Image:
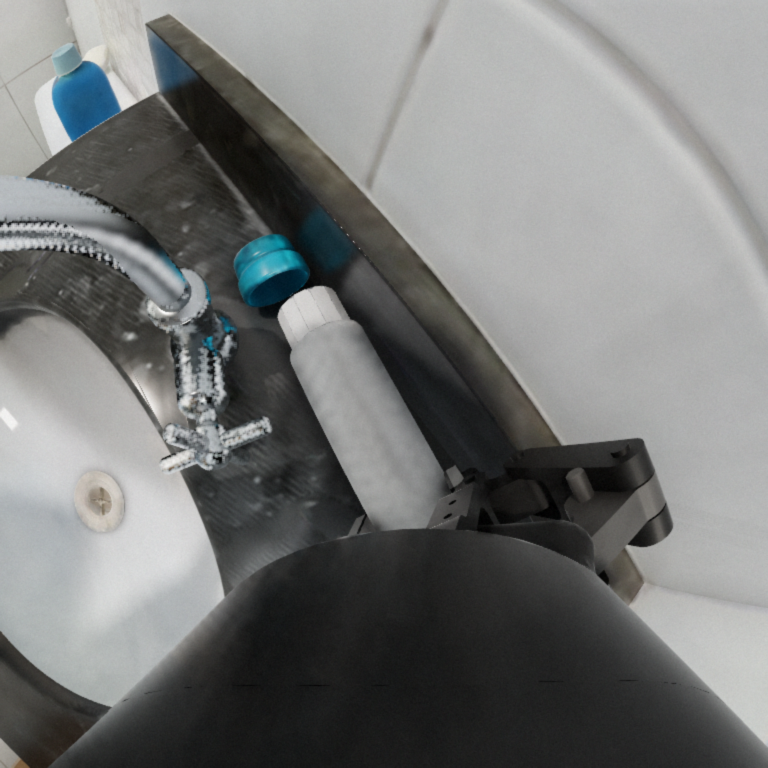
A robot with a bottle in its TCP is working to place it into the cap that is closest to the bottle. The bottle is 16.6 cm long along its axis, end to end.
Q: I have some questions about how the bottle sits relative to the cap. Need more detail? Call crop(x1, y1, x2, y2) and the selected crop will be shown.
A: crop(70, 110, 440, 480)
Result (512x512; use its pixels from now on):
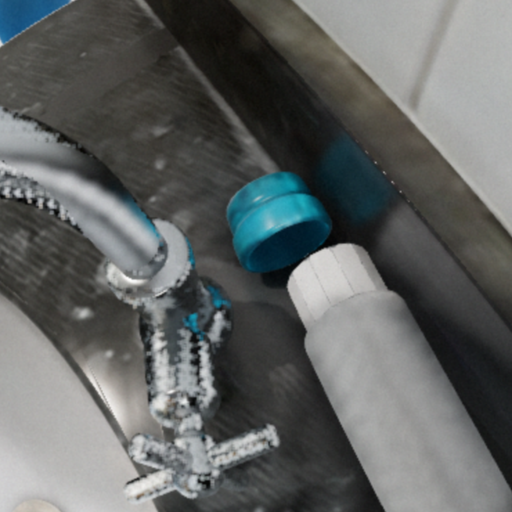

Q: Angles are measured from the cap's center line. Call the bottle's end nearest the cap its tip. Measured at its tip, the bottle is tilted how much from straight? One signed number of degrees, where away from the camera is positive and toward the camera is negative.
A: +12°

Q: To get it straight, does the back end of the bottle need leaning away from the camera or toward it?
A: Away from the camera

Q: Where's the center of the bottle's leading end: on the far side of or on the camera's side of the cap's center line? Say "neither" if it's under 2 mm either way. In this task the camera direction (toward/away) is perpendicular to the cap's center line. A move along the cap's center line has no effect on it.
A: neither

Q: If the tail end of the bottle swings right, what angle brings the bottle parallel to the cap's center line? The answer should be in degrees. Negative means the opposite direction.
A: 1

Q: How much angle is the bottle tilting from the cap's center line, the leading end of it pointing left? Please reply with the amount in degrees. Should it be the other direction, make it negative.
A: -1
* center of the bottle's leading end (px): (327, 272)
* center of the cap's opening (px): (288, 246)
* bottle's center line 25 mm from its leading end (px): (354, 324)
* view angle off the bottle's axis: 60 deg
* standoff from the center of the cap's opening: 17 mm
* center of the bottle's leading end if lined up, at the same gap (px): (306, 283)
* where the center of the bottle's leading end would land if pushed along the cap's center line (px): (309, 236)
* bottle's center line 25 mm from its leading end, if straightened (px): (356, 328)
